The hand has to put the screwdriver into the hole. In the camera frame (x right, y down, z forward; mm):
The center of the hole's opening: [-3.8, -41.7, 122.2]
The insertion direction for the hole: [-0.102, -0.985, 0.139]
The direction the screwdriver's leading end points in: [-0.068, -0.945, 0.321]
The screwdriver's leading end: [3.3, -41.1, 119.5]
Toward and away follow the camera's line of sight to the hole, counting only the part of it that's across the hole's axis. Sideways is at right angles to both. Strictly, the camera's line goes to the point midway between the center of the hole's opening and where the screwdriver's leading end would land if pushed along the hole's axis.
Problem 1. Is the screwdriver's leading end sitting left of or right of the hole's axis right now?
Right
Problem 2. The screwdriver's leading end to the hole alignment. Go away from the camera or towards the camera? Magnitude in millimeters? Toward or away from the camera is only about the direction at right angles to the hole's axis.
2.3 mm away
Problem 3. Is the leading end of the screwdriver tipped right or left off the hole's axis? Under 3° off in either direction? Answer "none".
none
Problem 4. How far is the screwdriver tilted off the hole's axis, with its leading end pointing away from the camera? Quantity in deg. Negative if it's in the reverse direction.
+11
